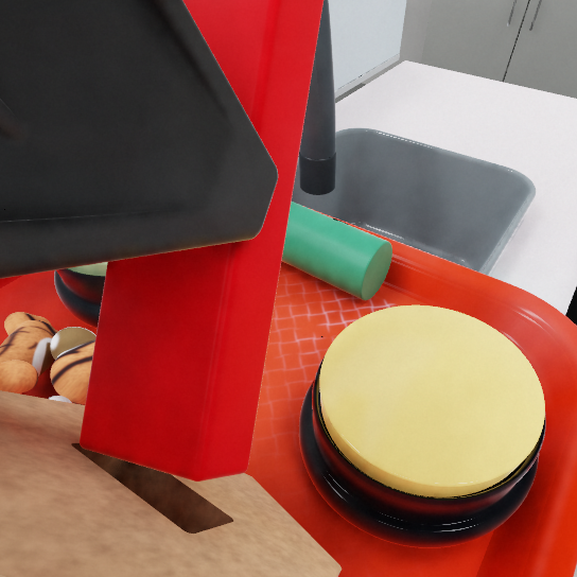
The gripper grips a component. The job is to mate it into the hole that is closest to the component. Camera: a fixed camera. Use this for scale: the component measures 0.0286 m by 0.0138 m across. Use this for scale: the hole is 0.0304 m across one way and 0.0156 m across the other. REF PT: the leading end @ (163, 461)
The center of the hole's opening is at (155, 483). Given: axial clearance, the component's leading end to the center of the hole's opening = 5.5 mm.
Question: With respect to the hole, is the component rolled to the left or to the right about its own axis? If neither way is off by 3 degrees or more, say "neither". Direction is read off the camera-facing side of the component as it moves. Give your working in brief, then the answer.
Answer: Across its leading end, its midline runs from (130, 464) to (190, 458)
Matched to the hole, that would run from (133, 465) to (187, 458)
So it's rolled about 6° to the left
Final answer: Left
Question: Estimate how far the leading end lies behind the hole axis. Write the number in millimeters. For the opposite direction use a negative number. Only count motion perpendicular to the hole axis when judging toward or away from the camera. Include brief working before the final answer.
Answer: Leading end at (163, 461), hole at (155, 483)
Gap along the axis ≈ 5.5 mm
Pushed straight in, it lands at (148, 487)
Its miss has a component of 6.8 px toward the viewer
Scale that way ≈ 2.05 px/mm
Offset = 6.8 / 2.05 = 3.3 mm
Final answer: -3.3
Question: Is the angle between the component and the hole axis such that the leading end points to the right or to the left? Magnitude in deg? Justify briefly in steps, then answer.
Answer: Leading end at (163, 461)
50 mm back along its center line: (206, 190)
If it were straight, that would be at (296, 224)
The difference has a component of 98.2 px to the left
At about 5.96 px/mm, that's 98.2 / 5.96 = 16.5 mm
Its tail end leans asin(16.5 / 50) = 19° that way, so its leading end points to the right
Final answer: 19 degrees right
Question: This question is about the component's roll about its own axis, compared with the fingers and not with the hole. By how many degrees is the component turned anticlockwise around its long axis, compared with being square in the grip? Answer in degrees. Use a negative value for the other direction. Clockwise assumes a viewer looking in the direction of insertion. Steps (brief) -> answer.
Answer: Across its leading end, its midline runs from (130, 464) to (190, 458)
Square in the fingers, that would run from (125, 463) to (195, 460)
So it's rolled about 10° anticlockwise
Final answer: 10
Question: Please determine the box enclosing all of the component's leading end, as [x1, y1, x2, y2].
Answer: [74, 445, 250, 484]
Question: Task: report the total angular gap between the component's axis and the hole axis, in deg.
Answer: 20
